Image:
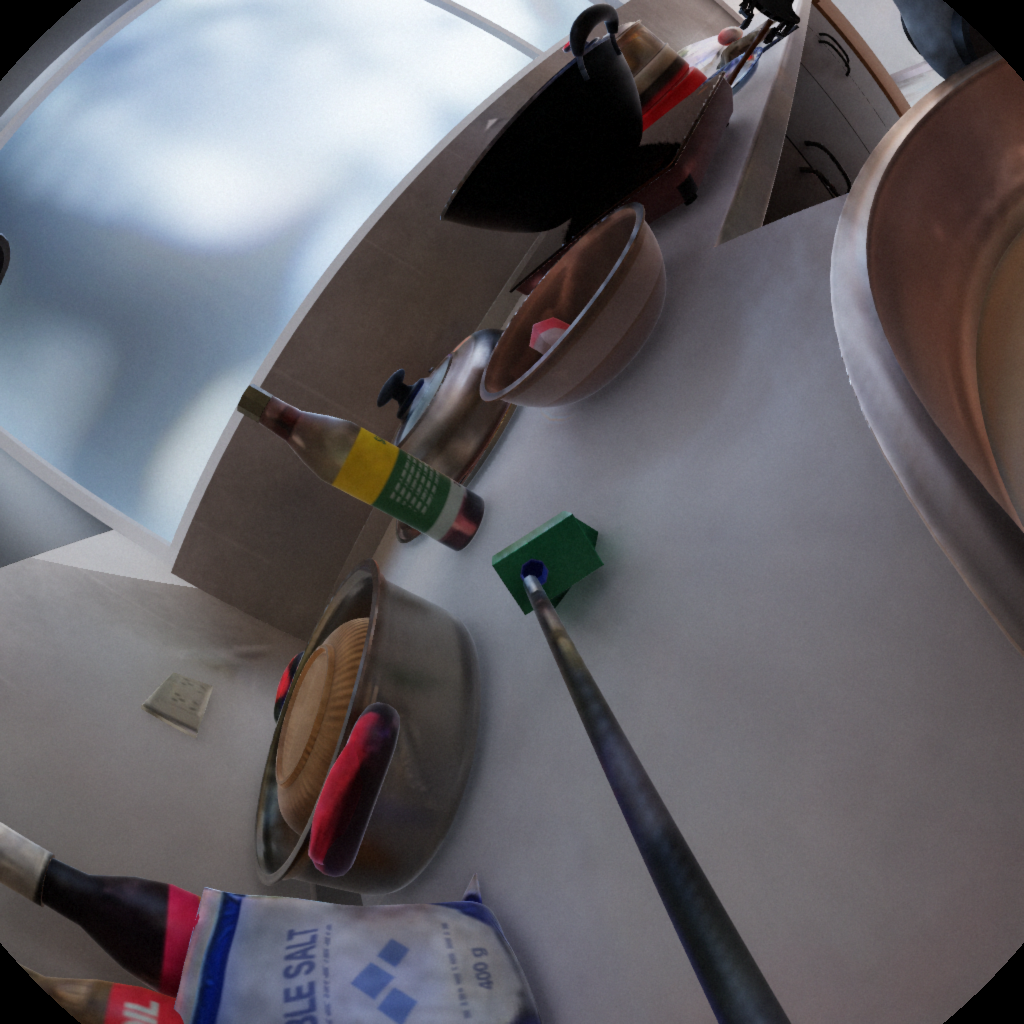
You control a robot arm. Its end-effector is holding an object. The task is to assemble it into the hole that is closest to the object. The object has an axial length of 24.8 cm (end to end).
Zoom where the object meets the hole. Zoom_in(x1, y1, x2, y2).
zoom_in(480, 540, 580, 640)
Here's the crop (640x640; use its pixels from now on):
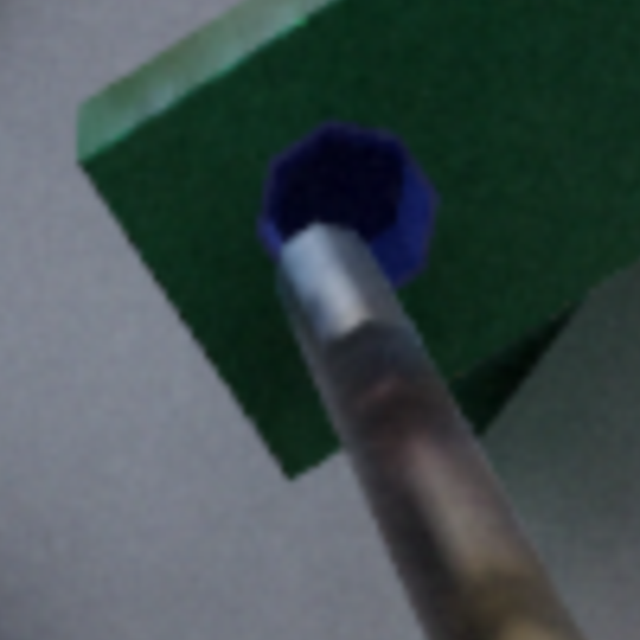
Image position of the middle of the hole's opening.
[347, 215]
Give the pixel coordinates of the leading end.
[326, 276]
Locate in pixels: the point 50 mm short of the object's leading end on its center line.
[425, 477]
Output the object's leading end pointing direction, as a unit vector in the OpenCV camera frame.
[-0.07, -0.08, 0.99]
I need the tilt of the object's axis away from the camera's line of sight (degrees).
14.7°
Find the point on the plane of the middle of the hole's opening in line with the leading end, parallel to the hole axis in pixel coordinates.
[319, 258]
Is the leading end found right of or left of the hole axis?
Left
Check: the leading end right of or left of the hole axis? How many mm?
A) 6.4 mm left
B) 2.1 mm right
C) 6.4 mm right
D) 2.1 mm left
D
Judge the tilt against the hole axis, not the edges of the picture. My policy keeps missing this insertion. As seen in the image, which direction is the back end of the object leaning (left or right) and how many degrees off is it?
Right, 1.8 degrees
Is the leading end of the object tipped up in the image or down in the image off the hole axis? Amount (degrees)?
Up, 1.1°
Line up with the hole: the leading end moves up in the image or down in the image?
Up
